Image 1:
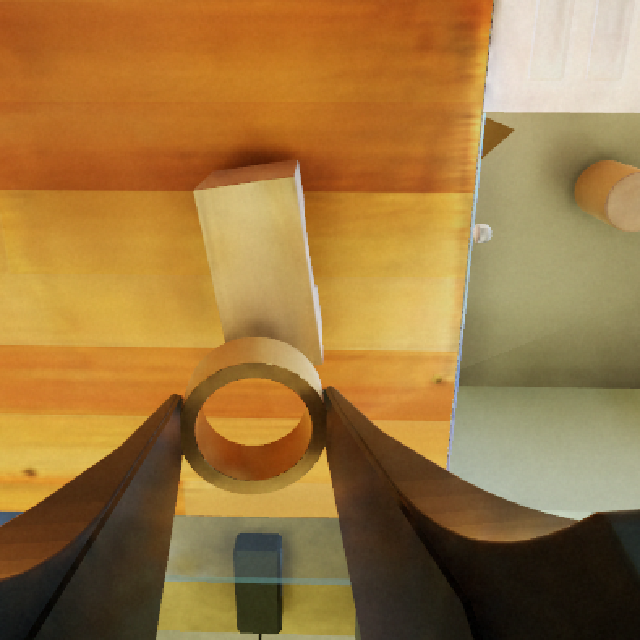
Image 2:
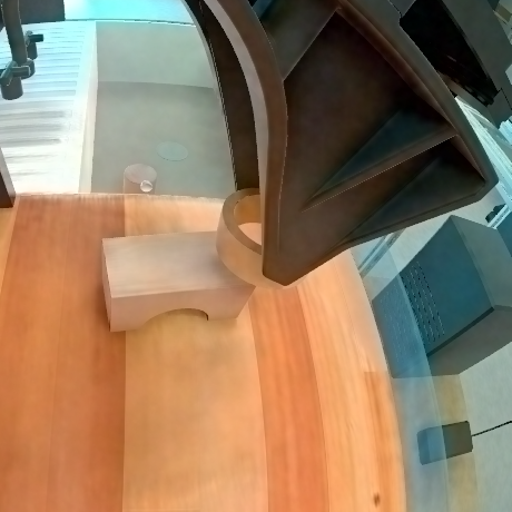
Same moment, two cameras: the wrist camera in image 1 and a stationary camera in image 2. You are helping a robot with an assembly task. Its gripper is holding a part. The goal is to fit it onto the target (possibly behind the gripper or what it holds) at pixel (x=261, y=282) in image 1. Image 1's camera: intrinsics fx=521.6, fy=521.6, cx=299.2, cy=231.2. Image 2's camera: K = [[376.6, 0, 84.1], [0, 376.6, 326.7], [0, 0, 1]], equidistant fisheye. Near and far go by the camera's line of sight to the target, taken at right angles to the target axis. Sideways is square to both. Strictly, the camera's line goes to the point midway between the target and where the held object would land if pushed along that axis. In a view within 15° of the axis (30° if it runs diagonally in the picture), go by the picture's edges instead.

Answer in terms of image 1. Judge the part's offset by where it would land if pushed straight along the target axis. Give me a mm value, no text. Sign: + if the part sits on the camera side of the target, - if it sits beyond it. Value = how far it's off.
-31.6
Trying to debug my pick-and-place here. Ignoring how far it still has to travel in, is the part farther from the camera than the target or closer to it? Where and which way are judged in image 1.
Farther
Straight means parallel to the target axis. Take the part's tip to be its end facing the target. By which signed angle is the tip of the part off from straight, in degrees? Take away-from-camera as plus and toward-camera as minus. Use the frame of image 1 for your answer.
+4°
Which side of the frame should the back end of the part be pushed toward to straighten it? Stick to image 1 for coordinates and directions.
Left
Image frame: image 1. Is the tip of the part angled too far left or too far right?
Too far left
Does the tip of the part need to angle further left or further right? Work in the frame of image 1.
Further right
